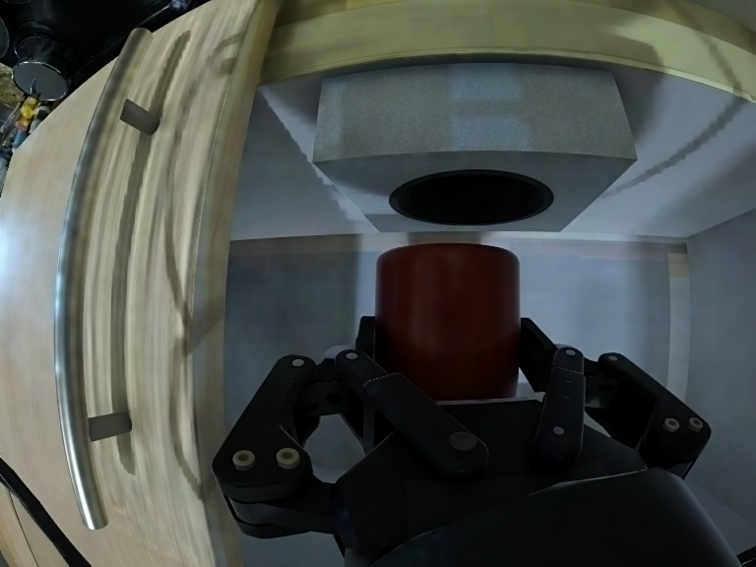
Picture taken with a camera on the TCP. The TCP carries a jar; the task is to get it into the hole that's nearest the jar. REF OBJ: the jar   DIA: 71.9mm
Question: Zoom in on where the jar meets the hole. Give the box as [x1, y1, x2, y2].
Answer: [290, 100, 620, 430]
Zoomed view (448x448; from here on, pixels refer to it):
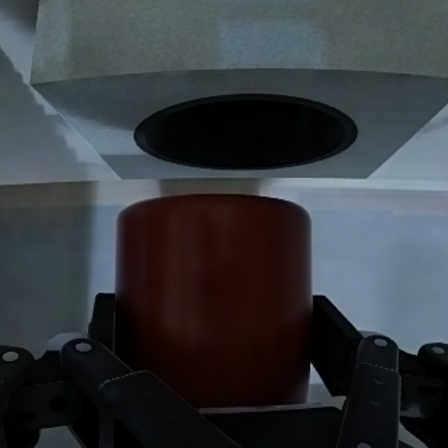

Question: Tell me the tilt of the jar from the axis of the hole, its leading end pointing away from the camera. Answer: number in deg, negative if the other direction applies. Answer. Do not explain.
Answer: 0

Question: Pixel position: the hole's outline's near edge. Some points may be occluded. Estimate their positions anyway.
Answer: (248, 99)

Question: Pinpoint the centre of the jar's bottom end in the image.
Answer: (213, 211)

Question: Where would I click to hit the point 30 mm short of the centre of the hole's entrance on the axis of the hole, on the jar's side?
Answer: (248, 222)

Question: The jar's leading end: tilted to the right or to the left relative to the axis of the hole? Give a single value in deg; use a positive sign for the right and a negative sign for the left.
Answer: 0

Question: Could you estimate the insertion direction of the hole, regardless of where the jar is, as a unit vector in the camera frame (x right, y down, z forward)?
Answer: [0.03, -1.00, 0.10]

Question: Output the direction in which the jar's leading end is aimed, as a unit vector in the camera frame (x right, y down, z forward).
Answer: [0.02, -1.00, 0.09]

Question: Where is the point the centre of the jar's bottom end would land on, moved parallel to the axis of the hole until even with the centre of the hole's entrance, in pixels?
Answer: (212, 147)

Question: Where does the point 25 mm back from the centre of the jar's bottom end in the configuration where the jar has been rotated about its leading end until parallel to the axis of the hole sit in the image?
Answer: (213, 279)

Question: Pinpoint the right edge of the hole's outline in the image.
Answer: (343, 141)

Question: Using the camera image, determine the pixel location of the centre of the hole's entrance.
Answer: (246, 140)

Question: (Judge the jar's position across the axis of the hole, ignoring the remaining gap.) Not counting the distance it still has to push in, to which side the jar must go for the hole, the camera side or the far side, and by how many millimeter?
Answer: To the camera side, 6.9 mm.
